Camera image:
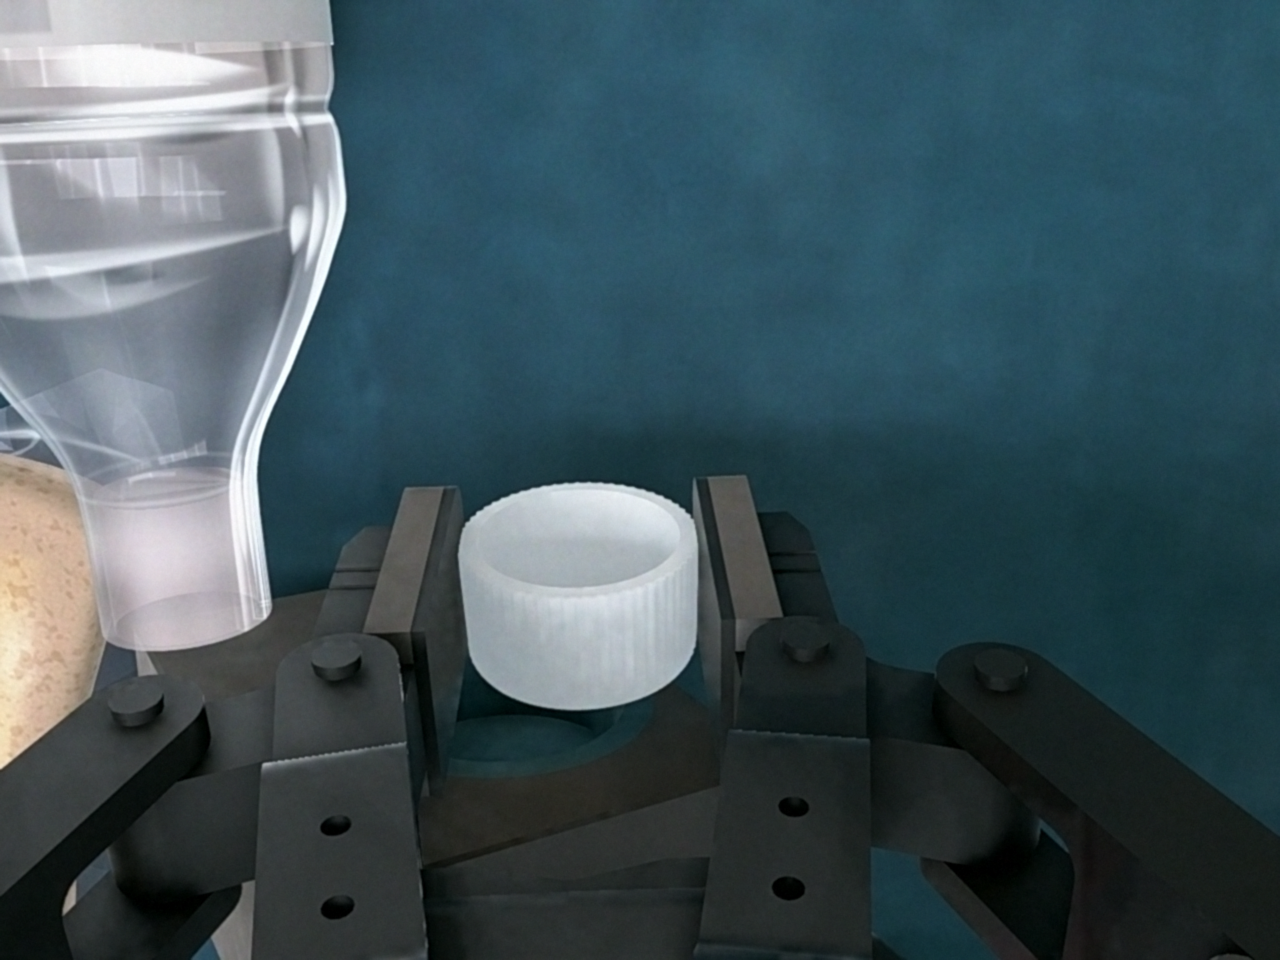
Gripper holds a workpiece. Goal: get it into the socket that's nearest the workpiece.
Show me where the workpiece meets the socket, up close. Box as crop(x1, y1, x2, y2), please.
crop(390, 320, 1030, 960)
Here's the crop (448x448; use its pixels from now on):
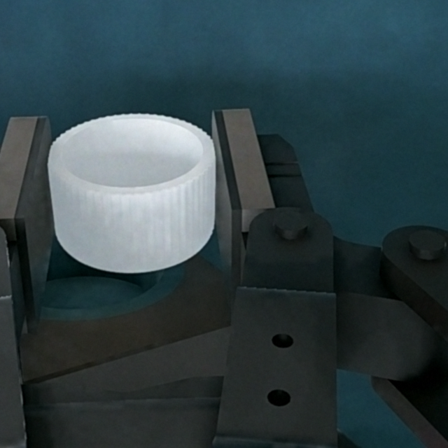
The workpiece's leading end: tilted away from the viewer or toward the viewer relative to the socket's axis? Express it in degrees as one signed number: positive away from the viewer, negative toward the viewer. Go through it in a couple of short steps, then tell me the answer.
If it were straight, the workpiece would be seen about 66° from end-on
It's seen about 57° from end-on
Its rear end leans 66 - 57 = 9° toward the viewer, so its leading end points away from the viewer
Final answer: 9
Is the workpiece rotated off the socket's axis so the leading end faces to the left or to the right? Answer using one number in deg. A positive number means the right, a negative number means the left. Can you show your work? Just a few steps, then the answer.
Leading end at [135, 229]
10 mm back along its center line: [133, 185]
If it were straight, that would be at [134, 181]
The difference has a component of 1.8 px to the left
At about 5.26 px/mm, that's 1.8 / 5.26 = 0.3 mm
Its rear end leans asin(0.3 / 10) = 2° that way, so its leading end points to the right
Final answer: 2
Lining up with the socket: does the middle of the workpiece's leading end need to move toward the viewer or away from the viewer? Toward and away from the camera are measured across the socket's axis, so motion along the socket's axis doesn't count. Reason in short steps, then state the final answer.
Leading end at [135, 229], socket at [79, 267]
Gap along the axis ≈ 9.3 mm
Pushed straight in, it lands at [135, 273]
Its miss has a component of 7.4 px toward the viewer
Scale that way ≈ 2.28 px/mm
Offset = 7.4 / 2.28 = 3.2 mm
Final answer: away
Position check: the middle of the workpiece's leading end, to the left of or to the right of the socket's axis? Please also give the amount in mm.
right, 11.0 mm
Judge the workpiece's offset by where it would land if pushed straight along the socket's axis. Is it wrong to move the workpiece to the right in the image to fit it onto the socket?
Yes
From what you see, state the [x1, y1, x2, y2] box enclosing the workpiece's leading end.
[56, 189, 213, 277]
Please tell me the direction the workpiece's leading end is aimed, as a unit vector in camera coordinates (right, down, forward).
[0.02, 0.90, 0.44]
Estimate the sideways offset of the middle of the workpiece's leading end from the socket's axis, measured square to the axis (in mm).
11.5 mm
